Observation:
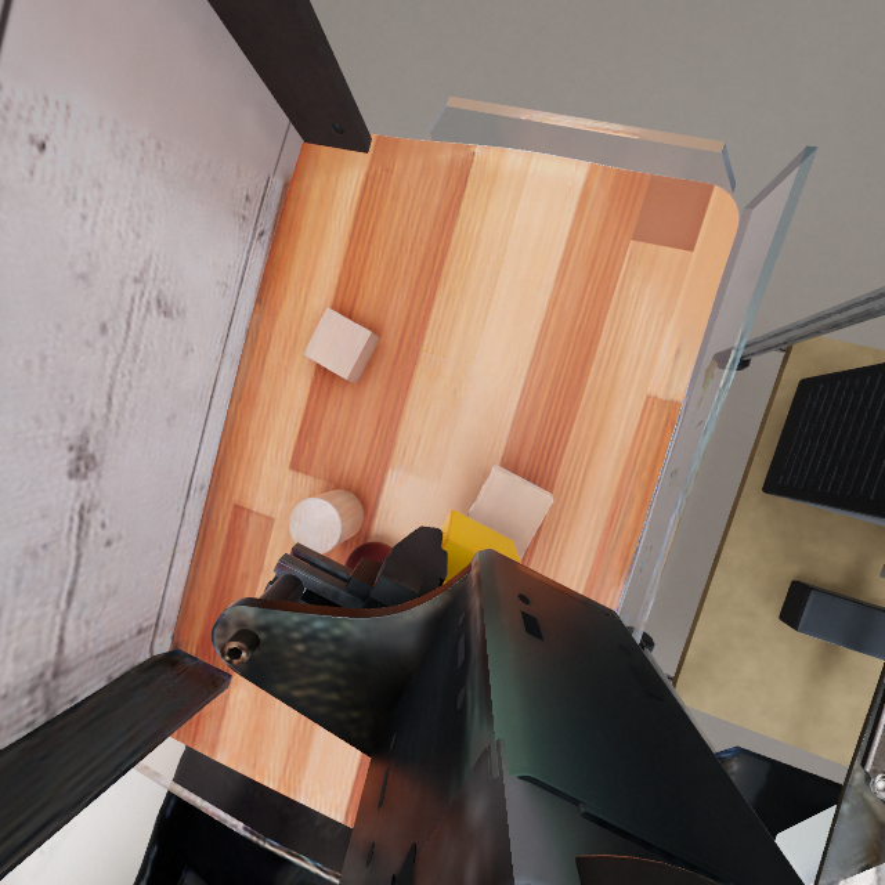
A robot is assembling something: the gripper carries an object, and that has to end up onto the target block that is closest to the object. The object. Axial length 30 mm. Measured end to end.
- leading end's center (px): [465, 555]
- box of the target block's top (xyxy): [429, 466, 555, 620]
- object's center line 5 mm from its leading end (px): [465, 561]
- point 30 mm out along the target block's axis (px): [486, 567]
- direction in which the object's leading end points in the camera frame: [0.06, -0.14, 0.99]
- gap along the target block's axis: 15.4 mm
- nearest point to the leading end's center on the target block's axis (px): [488, 554]
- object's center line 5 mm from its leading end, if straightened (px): [464, 559]
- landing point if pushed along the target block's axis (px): [469, 544]
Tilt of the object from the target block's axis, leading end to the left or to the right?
left
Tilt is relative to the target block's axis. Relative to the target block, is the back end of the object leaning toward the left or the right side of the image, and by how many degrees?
Toward the right side, 8 degrees
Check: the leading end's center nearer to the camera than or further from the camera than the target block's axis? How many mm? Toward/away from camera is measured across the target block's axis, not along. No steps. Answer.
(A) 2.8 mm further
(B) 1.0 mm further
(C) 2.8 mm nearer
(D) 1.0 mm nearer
A
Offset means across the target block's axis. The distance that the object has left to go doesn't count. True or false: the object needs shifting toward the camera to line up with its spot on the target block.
True
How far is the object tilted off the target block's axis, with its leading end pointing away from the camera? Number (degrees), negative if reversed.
-6
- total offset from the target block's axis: 9.2 mm
